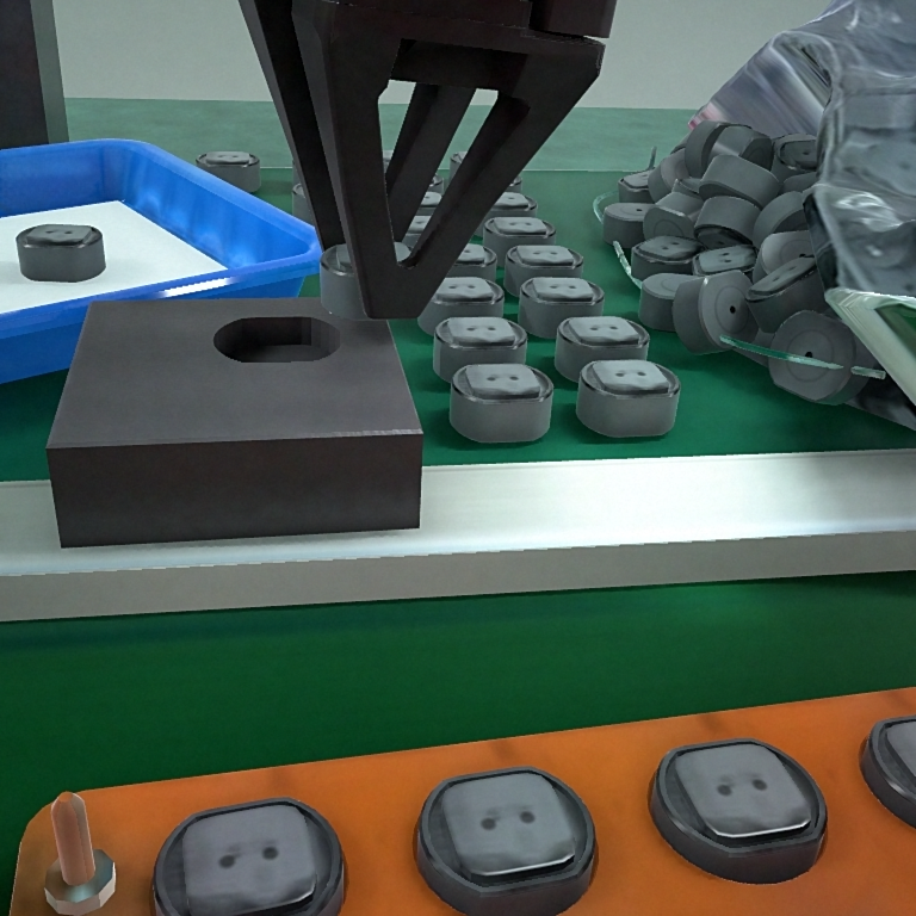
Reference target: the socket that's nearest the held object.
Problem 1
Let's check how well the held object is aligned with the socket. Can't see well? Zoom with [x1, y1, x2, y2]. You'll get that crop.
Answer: [180, 0, 660, 480]
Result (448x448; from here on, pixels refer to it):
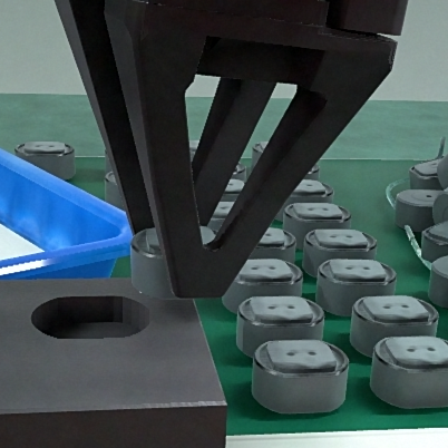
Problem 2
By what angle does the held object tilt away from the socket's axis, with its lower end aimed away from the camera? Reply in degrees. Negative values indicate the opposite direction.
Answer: 1
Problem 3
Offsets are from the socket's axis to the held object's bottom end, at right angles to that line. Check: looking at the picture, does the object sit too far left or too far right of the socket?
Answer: Too far right
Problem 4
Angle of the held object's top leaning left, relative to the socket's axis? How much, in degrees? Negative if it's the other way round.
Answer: 1
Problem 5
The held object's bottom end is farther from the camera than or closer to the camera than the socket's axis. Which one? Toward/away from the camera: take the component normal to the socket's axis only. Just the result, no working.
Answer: farther
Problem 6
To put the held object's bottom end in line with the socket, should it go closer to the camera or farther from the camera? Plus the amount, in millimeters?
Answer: 9 mm closer
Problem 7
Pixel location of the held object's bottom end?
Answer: (181, 284)
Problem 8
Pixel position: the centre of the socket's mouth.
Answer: (91, 316)
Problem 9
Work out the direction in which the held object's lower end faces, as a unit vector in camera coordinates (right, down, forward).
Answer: [-0.03, 0.86, 0.51]
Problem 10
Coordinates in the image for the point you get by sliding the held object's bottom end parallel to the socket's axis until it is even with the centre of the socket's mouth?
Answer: (181, 303)
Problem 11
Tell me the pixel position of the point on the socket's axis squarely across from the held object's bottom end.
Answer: (91, 296)
